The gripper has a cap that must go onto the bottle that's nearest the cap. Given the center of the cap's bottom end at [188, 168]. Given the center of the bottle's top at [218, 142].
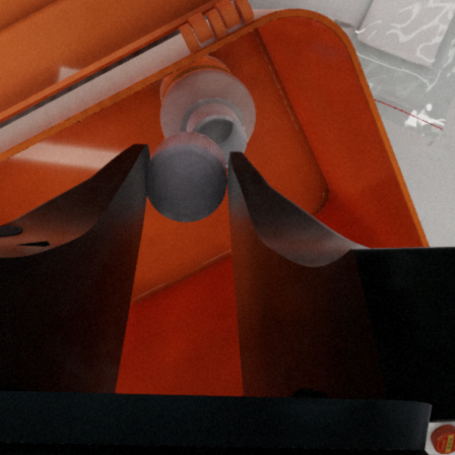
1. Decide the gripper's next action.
Swing the cap's rear end 4 deg to the right and 8 deg further from the camera, pivoting on its leading end. Shift the cap 14 mm to the right and 3 mm nearer to the camera. Then slide it straight on.

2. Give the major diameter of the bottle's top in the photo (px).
58

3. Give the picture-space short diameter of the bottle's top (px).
54

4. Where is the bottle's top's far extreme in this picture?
[225, 168]

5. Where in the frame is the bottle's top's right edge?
[246, 134]

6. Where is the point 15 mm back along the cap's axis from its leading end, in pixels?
[186, 180]

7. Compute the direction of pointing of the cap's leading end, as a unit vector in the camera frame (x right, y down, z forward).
[-0.01, -0.19, 0.98]

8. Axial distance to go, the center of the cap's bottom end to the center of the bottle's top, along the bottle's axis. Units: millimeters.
11 mm

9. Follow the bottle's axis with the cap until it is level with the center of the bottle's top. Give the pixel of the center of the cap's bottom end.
[186, 158]

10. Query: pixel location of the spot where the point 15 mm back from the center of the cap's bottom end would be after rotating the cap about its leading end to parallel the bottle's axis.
[190, 185]
